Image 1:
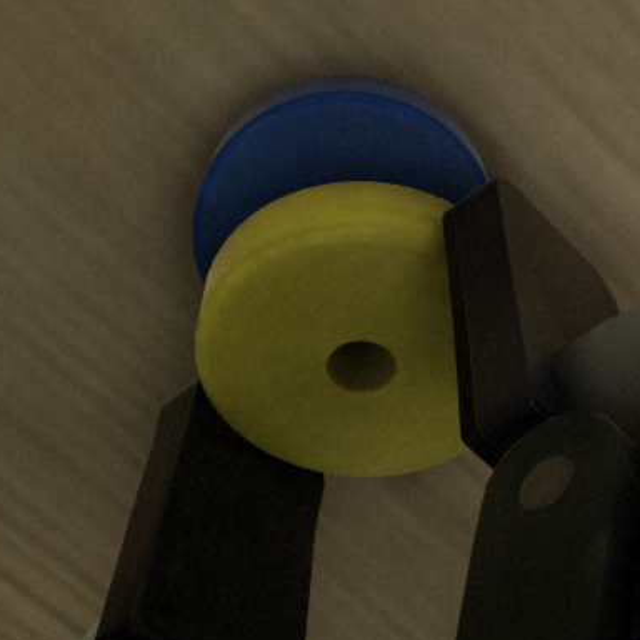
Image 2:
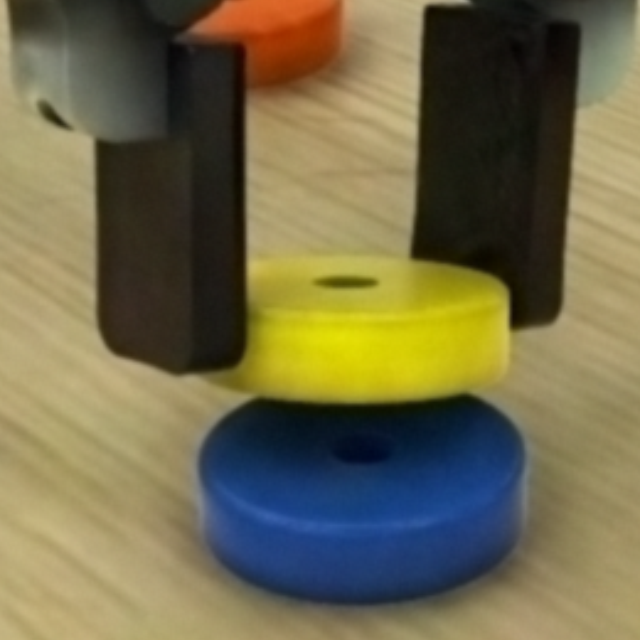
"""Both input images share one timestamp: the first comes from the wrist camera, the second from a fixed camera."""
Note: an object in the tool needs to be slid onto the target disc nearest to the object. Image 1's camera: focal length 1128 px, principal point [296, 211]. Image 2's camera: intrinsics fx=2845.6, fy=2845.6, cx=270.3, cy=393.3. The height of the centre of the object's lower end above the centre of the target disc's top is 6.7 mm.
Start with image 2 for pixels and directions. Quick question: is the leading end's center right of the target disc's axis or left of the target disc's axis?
Left

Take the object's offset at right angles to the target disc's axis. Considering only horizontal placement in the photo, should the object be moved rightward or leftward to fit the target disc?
It should be moved rightward.

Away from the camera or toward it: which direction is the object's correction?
Toward the camera.

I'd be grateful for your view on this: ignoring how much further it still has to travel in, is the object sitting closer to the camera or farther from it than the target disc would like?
farther

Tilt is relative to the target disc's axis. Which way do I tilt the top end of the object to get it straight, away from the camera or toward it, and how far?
Toward the camera, 15 degrees

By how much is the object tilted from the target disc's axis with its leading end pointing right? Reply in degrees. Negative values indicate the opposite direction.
-2

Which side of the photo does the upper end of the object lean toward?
The right.
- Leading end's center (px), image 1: [361, 307]
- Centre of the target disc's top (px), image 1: [343, 243]
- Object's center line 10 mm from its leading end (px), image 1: [359, 366]
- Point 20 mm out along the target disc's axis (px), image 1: [338, 313]
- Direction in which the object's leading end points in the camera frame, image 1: [0.06, -0.58, 0.82]
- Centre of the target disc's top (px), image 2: [360, 446]
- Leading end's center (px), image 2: [345, 370]
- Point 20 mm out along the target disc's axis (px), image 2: [356, 286]
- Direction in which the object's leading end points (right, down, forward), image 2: [-0.01, 0.98, 0.22]
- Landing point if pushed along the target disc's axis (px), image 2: [347, 422]
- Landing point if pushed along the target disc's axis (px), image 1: [362, 284]
